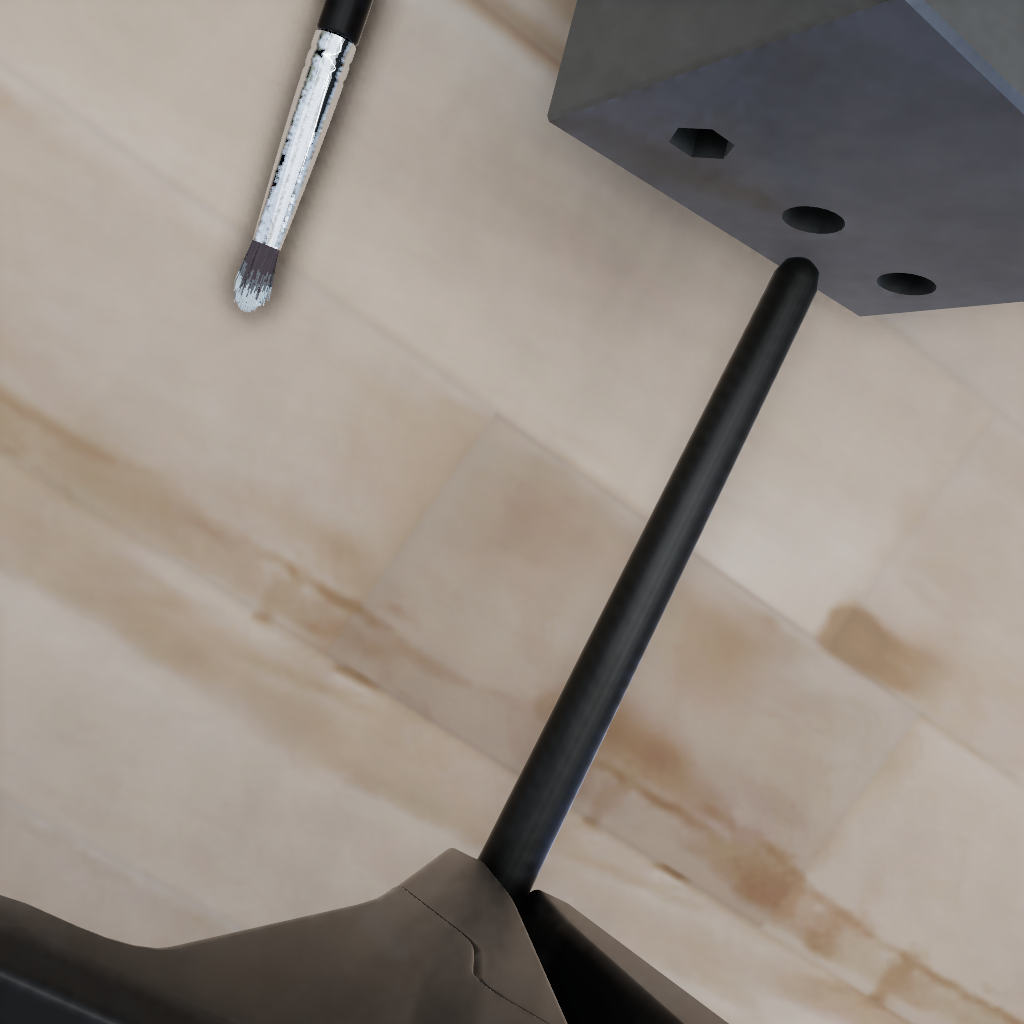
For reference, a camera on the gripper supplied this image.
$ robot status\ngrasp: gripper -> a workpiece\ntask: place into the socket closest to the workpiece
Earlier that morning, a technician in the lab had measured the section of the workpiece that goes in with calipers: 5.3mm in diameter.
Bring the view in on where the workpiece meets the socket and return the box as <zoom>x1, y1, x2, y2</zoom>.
<zoom>540, 130, 1000, 590</zoom>
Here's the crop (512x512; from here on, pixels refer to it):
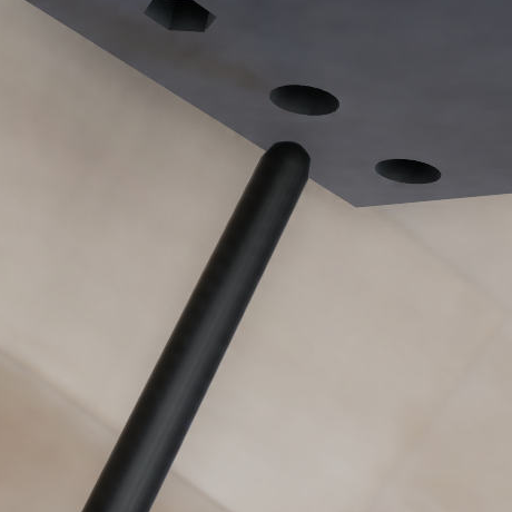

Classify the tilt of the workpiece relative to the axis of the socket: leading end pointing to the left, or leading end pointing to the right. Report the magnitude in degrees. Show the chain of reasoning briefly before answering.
Leading end at (294, 146)
30 mm back along its center line: (157, 428)
If it were straight, that would be at (224, 453)
The difference has a component of 70.3 px to the left
At about 11.07 px/mm, that's 70.3 / 11.07 = 6.4 mm
Its rear end leans asin(6.4 / 30) = 12° that way, so its leading end points to the right
Answer: Right, 12°

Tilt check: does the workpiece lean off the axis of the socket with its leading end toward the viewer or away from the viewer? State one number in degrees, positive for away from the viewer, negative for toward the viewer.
+3

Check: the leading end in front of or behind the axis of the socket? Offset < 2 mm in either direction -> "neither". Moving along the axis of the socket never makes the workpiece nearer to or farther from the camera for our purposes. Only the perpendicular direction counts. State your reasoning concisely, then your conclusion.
Leading end at (294, 146), socket at (304, 100)
Gap along the axis ≈ 4.6 mm
Pushed straight in, it lands at (305, 100)
Its miss has a component of 0.5 px toward the viewer
Scale that way ≈ 4.42 px/mm
Offset = 0.5 / 4.42 = 0.1 mm
Answer: neither

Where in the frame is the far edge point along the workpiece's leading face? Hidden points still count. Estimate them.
(292, 155)

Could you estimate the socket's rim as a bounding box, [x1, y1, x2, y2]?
[269, 84, 339, 115]

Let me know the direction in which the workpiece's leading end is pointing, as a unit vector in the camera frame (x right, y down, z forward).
[0.45, -0.89, 0.10]

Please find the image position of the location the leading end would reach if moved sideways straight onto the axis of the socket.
(293, 146)
